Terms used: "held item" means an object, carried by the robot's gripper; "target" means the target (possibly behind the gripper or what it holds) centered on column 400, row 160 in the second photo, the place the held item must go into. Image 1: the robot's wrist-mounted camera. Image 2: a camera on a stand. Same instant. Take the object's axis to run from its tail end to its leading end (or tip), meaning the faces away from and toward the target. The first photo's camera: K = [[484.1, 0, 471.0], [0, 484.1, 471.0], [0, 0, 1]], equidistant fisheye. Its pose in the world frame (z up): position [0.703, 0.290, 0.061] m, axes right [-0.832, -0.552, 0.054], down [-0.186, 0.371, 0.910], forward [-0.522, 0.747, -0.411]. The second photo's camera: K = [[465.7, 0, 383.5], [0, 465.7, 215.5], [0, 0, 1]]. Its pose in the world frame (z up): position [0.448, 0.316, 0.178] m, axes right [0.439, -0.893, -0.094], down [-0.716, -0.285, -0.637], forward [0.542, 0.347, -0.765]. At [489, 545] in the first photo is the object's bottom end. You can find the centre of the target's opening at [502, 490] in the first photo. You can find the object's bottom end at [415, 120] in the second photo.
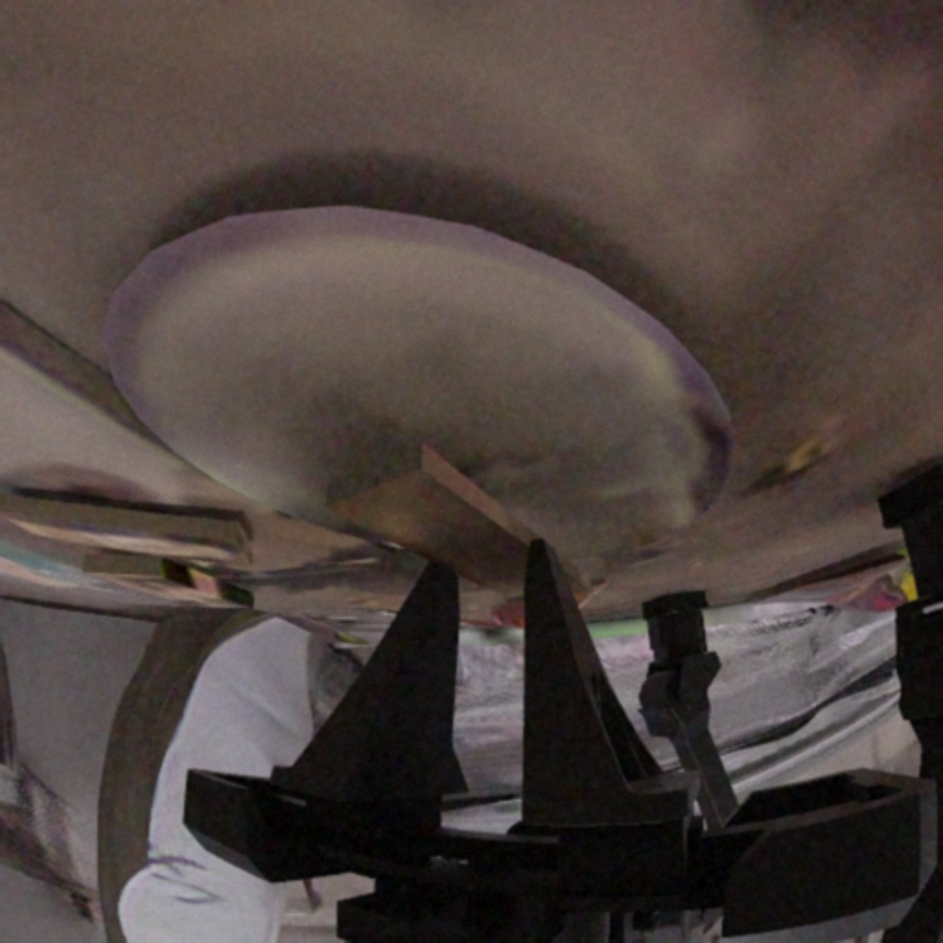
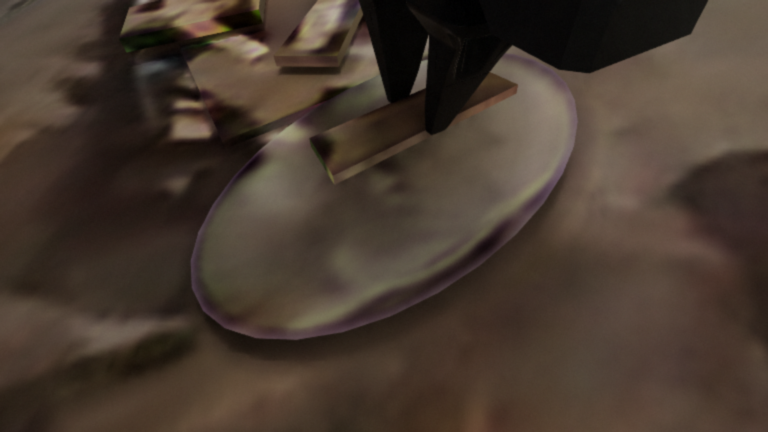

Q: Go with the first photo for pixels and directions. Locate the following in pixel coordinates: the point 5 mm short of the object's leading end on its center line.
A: [490, 561]

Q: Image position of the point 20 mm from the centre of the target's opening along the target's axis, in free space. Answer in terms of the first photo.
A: [507, 549]

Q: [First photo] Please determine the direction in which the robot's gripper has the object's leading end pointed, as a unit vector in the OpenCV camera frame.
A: [-0.02, -0.89, 0.46]

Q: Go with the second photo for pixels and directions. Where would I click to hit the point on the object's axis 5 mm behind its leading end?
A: [415, 112]

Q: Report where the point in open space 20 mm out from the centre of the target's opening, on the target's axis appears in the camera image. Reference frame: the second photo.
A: [398, 132]

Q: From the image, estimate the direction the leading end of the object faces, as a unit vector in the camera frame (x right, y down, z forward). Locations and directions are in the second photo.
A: [0.04, 0.67, 0.74]

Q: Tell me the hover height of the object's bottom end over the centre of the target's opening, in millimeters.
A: 21 mm

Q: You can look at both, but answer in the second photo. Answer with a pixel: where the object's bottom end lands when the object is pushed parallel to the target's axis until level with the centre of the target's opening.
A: [416, 150]

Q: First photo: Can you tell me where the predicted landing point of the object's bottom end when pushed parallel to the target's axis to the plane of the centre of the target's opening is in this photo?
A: [484, 479]

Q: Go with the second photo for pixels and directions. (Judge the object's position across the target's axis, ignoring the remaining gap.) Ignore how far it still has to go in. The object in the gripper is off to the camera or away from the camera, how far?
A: Away from the camera, 7 mm.

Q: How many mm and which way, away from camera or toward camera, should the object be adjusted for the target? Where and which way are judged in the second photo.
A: 7 mm toward the camera.

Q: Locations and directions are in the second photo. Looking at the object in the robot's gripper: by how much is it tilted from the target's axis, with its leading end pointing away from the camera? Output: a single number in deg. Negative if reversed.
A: -2

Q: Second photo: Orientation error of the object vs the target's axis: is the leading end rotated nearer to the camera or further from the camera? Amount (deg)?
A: nearer, 2°

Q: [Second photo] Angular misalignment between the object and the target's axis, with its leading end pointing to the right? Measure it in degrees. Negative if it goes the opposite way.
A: -3

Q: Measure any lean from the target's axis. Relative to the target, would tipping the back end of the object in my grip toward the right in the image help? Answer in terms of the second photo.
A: No

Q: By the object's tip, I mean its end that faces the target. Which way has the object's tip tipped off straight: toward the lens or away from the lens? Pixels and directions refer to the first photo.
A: Away from the lens, by 3°.

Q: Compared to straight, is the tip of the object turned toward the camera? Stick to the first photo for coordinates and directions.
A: No
